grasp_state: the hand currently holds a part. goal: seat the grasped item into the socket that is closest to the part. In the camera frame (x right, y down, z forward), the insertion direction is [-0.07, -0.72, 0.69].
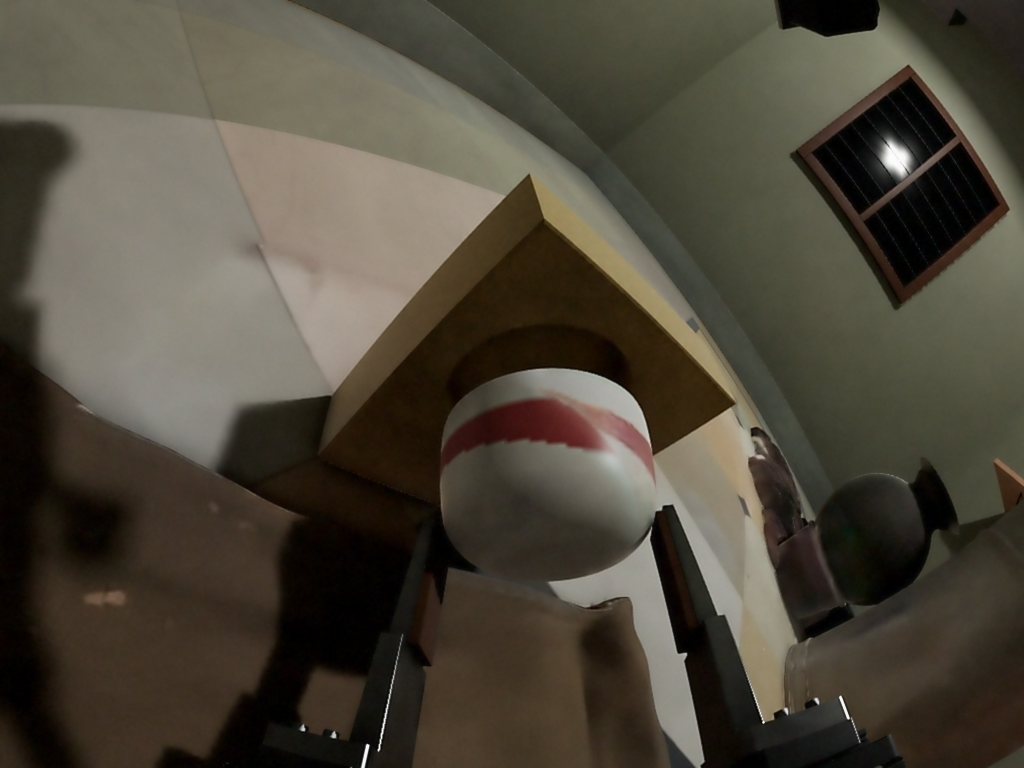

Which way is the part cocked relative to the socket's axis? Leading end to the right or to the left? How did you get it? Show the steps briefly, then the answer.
Leading end at [544, 439]
50 mm back along its center line: [553, 562]
If it were straight, that would be at [561, 561]
The difference has a component of 8.8 px to the left
At about 3.11 px/mm, that's 8.8 / 3.11 = 2.8 mm
Its tail end leans asin(2.8 / 50) = 3° that way, so its leading end points to the right
So: right
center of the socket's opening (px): [540, 398]
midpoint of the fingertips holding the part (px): [549, 534]
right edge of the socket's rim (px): [632, 383]
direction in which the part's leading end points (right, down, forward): [-0.01, -0.72, 0.69]
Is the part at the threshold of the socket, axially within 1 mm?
no
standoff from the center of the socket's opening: 20.7 mm
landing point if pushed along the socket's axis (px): [538, 399]
